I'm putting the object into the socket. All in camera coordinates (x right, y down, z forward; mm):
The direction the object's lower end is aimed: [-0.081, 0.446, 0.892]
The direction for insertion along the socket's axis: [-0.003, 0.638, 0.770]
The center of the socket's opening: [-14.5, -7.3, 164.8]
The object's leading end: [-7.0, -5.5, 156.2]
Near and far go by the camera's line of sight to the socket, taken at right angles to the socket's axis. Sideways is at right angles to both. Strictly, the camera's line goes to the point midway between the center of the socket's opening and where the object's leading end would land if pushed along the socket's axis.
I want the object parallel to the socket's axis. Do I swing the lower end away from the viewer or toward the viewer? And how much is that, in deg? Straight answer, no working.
13 degrees toward
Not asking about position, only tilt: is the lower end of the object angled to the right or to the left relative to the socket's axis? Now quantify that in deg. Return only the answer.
3 degrees left
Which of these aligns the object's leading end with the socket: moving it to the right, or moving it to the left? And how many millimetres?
6.8 mm left
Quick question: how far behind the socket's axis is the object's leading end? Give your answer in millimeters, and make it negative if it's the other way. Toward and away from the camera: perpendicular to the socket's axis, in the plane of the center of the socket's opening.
-7.6
